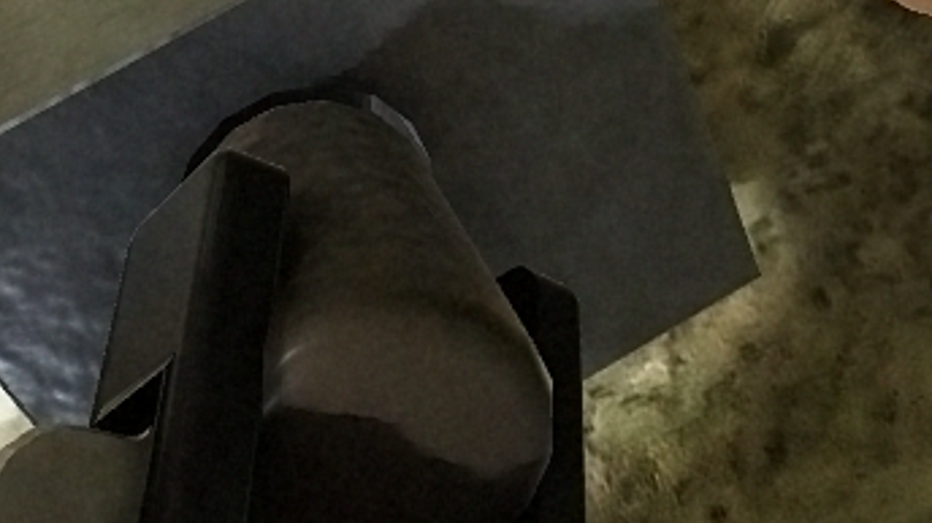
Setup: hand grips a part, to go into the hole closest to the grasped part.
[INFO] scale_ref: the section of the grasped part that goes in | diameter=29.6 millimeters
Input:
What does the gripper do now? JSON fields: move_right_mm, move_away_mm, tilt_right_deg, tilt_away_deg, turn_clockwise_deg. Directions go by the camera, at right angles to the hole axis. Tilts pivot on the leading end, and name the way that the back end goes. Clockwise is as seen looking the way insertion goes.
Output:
{"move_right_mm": 0.0, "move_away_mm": 1.9, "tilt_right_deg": 2, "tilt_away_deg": 3, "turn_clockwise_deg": 0}
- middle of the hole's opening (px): [308, 207]
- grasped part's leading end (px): [305, 202]
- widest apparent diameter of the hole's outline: 267 px
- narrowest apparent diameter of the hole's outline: 224 px
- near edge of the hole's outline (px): [258, 98]
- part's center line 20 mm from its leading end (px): [338, 290]
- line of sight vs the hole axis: 32 deg
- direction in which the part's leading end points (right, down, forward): [-0.24, -0.34, 0.91]
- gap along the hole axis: 1.9 mm
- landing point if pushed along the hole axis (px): [302, 195]
